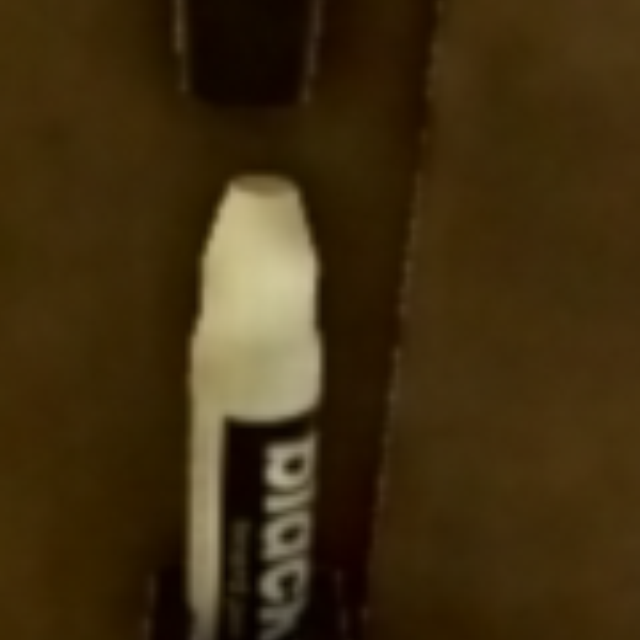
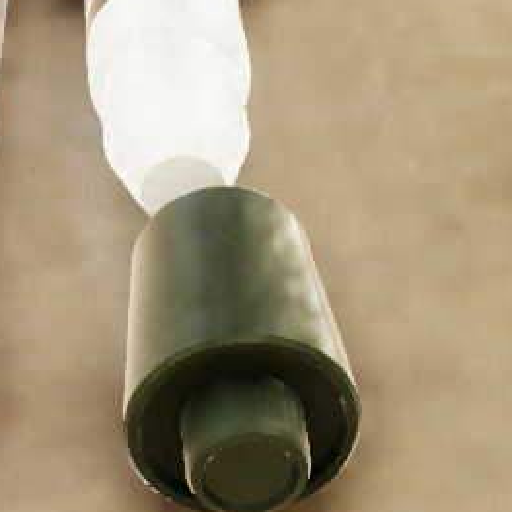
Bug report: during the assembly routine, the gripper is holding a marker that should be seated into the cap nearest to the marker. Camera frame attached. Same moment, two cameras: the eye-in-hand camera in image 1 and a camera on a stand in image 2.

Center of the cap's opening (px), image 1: (245,91)
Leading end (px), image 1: (263,185)
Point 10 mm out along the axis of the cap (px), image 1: (242,173)
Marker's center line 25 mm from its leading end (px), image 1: (255,367)
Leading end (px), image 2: (183,192)
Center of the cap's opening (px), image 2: (220,258)
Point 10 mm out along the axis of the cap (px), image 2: (212,196)
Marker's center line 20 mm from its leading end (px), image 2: (171,89)
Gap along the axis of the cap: 11.5 mm
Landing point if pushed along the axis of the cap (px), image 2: (190,263)
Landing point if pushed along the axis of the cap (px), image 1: (267,92)
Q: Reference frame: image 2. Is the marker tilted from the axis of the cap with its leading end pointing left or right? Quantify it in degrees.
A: 0.3 degrees right
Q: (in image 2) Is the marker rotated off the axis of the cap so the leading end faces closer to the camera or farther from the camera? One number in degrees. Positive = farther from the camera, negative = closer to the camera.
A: -0.4
